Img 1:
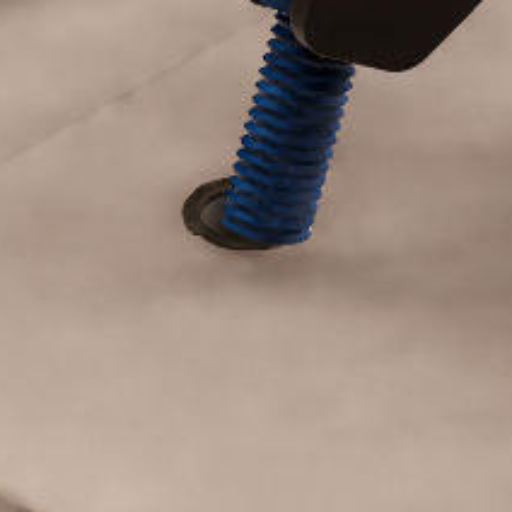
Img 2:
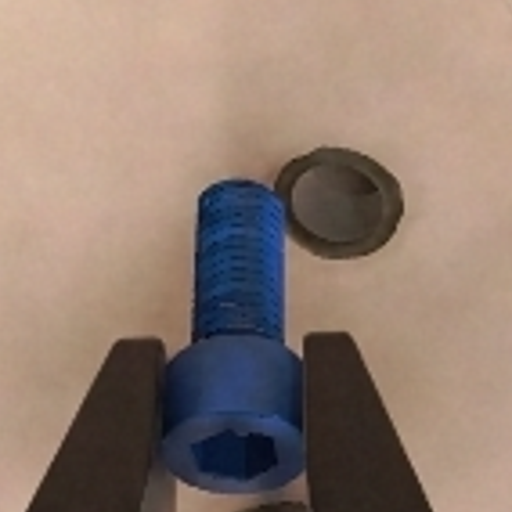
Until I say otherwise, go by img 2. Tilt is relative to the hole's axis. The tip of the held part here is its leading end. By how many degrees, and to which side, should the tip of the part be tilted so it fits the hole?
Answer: 15° to the right
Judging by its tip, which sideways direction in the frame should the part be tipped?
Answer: Right
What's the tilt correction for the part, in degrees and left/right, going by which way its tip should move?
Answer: 15° right
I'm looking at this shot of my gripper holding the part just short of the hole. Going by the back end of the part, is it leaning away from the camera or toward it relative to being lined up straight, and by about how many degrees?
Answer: Away from the camera, 13°
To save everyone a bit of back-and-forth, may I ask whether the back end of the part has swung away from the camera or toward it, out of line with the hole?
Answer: Away
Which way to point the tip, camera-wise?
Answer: Away from the camera.
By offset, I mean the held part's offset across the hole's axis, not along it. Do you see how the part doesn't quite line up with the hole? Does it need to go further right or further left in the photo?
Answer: It needs to go further right.
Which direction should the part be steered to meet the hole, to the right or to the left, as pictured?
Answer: It should be steered to the right.
